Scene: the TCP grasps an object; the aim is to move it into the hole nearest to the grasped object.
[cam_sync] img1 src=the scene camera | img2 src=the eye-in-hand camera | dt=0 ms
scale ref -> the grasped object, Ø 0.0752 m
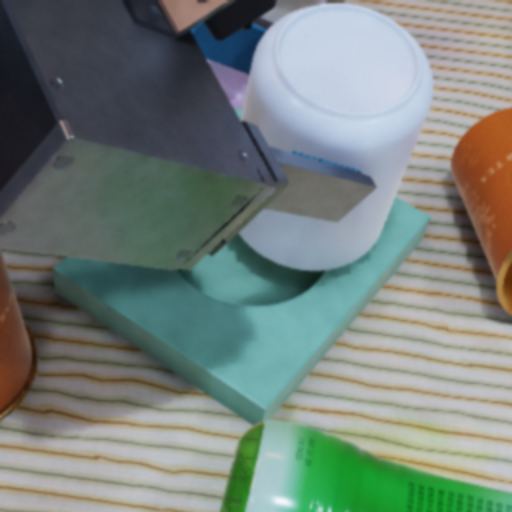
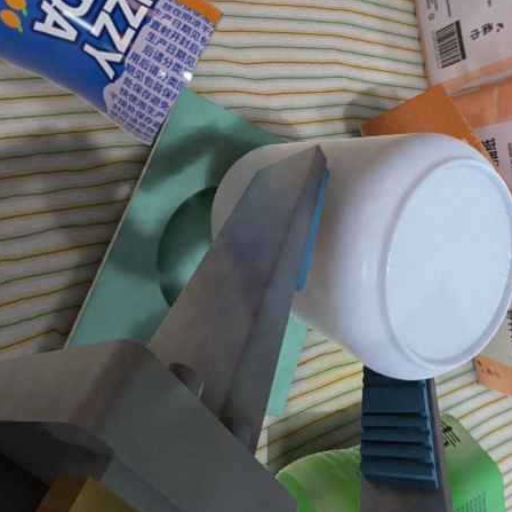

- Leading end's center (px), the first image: (305, 203)
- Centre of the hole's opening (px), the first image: (248, 240)
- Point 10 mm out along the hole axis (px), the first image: (250, 225)
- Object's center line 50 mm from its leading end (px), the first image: (325, 135)
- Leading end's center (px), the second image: (278, 216)
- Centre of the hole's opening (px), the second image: (232, 257)
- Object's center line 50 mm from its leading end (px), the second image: (343, 233)
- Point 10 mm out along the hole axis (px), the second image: (239, 260)
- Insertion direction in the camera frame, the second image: [-0.40, 0.06, 0.91]
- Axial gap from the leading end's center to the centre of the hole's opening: 0.0108 m
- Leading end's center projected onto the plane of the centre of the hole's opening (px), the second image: (269, 216)
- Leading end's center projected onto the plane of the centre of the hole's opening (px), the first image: (302, 219)

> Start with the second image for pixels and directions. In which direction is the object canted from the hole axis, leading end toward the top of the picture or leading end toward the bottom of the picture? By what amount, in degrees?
Up, 6°

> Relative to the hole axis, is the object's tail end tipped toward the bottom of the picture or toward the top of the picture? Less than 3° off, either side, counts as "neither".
Down

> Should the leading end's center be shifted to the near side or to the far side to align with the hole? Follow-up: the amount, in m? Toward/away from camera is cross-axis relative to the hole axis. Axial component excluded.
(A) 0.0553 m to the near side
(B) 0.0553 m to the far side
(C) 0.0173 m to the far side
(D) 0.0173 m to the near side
D

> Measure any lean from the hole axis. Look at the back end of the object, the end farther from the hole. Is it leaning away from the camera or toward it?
Away

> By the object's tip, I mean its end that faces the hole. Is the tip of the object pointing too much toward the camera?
Yes

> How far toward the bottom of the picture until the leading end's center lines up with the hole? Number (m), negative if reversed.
+0.0250

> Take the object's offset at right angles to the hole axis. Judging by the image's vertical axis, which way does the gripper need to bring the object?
Down

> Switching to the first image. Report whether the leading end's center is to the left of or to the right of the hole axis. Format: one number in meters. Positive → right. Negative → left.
+0.0235

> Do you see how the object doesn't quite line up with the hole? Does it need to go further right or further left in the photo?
It needs to go further left.
